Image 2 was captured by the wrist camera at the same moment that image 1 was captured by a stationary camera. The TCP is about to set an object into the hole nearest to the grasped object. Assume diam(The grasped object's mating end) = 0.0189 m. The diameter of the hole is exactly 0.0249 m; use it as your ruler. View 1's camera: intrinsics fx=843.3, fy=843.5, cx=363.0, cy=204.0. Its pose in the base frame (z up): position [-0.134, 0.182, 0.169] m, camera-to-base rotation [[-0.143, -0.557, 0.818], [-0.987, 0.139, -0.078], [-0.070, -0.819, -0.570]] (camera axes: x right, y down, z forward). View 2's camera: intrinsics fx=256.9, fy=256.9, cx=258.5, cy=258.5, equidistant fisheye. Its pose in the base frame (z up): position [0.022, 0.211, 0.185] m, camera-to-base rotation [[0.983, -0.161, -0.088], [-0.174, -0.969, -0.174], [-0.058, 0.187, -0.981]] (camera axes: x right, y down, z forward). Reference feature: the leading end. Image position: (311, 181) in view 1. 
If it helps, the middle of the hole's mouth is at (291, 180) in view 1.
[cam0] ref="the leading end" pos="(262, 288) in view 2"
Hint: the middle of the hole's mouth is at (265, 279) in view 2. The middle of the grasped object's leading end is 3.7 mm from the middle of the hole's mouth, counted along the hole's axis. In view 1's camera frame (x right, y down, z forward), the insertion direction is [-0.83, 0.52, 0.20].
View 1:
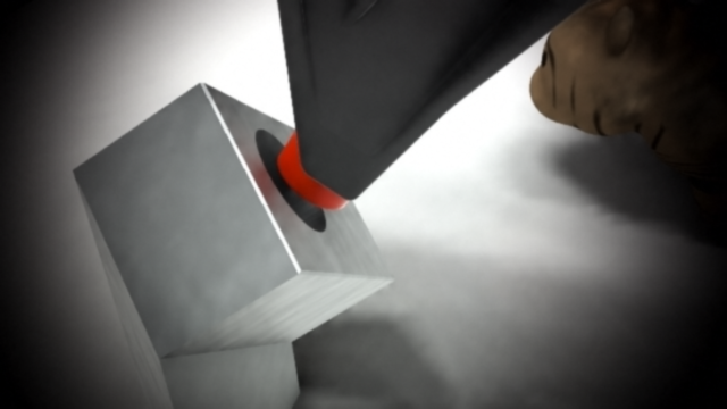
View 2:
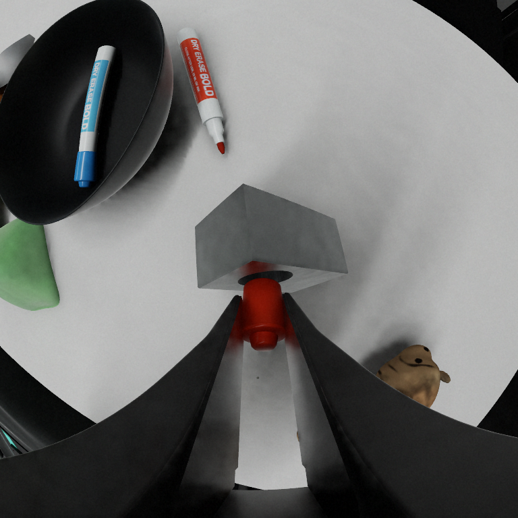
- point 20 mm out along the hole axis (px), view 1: (372, 128)
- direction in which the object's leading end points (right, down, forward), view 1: [-0.58, 0.69, 0.43]
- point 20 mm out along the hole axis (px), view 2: (271, 323)
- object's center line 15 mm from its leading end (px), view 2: (263, 318)
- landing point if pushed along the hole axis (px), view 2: (261, 280)
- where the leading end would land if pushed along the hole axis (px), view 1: (296, 190)

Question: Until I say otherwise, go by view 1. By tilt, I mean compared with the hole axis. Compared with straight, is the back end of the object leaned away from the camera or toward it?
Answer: Toward the camera

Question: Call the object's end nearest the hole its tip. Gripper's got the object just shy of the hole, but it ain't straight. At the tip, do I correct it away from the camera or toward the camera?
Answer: Toward

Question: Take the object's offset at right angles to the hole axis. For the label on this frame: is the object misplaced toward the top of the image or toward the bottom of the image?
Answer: Bottom

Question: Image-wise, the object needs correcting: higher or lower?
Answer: Higher

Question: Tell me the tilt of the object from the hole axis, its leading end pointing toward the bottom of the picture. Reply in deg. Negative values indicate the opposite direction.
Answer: 17.5

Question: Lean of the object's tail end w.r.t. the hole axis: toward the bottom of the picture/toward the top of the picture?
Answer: up
